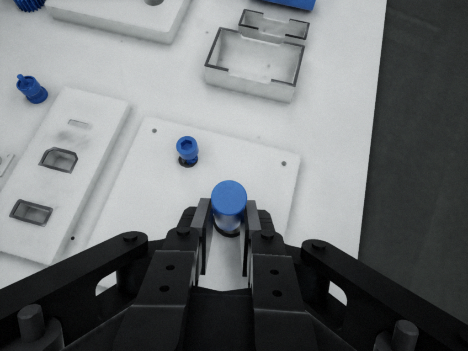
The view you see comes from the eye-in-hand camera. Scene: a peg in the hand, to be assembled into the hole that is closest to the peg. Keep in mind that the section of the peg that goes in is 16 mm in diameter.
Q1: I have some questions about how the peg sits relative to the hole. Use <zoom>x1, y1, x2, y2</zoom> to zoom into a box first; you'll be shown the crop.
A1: <zoom>180, 160, 280, 260</zoom>
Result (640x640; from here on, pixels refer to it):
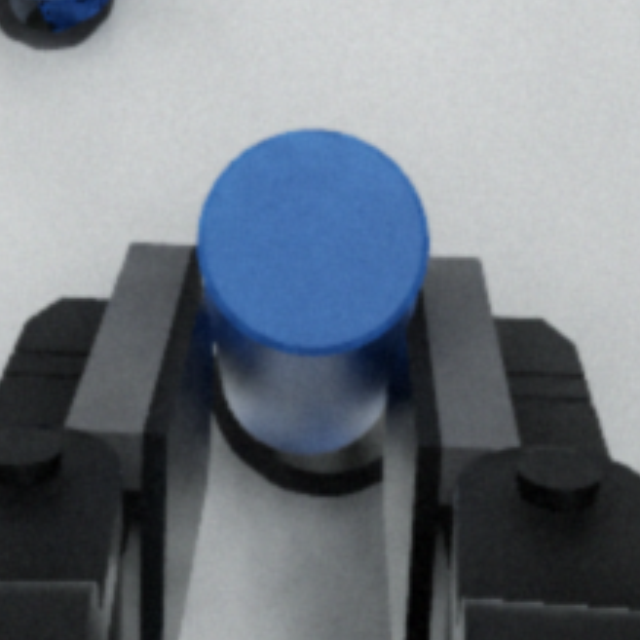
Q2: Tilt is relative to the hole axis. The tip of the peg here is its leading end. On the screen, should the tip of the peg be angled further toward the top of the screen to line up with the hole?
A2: No
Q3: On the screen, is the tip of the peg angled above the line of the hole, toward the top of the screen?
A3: Yes
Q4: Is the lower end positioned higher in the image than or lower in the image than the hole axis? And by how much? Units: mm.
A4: higher, 0.3 mm
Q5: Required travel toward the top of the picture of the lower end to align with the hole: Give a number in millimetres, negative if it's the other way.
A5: -0.3
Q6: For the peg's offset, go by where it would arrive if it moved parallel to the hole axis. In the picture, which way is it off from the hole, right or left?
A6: left
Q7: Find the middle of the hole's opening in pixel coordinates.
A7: [327, 381]
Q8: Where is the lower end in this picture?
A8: [307, 369]
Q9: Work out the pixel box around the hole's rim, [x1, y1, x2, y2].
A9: [236, 293, 419, 472]
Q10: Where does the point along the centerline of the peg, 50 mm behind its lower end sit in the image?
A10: [309, 238]
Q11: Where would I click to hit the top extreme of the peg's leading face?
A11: [307, 285]
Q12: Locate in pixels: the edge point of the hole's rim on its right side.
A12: [420, 381]
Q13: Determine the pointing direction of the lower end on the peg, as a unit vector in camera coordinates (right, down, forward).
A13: [-0.02, 0.31, 0.95]
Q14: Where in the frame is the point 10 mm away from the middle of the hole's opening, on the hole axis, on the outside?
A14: [329, 354]
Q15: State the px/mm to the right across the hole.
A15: 10.5
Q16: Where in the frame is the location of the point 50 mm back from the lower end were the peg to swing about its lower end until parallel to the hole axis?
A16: [310, 193]
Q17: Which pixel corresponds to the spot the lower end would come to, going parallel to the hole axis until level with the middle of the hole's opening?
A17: [306, 377]
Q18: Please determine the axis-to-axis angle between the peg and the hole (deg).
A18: 3.7°
